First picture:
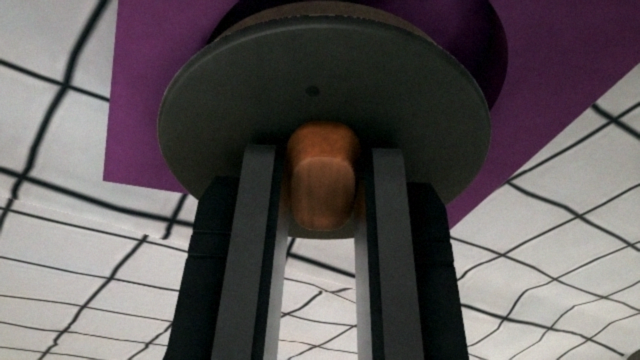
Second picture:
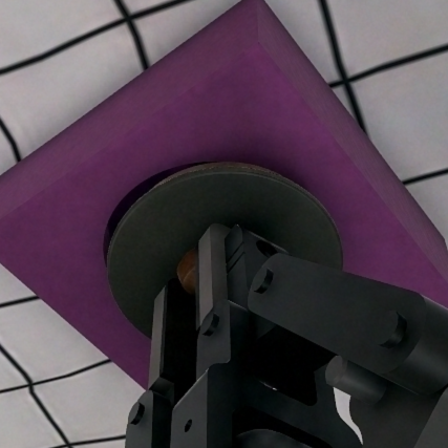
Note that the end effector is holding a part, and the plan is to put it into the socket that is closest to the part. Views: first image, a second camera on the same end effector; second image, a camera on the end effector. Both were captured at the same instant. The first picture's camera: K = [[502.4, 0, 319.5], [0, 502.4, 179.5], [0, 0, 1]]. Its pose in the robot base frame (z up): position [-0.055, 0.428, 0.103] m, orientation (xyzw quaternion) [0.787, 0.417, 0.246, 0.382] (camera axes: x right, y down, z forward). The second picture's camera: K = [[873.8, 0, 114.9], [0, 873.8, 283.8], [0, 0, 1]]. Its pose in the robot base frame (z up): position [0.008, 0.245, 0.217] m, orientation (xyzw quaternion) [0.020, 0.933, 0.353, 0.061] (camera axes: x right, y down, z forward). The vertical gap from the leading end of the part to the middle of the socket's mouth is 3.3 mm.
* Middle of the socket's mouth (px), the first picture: x=352, y=97
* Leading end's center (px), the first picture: x=324, y=114
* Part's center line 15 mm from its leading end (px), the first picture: x=323, y=173
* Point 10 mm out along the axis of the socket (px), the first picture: x=358, y=134
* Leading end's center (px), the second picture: x=221, y=246
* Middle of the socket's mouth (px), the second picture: x=213, y=255
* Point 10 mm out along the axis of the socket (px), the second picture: x=212, y=278
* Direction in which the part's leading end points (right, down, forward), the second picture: [0.05, -0.61, 0.79]
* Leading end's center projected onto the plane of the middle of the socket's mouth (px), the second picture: x=222, y=238
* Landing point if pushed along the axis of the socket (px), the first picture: x=322, y=102
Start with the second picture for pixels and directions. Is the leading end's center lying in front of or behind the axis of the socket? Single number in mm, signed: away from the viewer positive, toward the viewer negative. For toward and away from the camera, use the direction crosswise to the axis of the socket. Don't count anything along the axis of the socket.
-5.8
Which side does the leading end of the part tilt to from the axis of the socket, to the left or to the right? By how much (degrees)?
Left, 3 deg
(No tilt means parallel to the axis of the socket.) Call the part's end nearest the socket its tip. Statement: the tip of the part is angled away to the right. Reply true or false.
false
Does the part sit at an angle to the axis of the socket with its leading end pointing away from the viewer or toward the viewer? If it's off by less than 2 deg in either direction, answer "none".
Away
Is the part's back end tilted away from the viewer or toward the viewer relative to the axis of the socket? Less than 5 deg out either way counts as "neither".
neither
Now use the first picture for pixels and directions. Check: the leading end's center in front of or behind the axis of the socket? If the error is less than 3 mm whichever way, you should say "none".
none
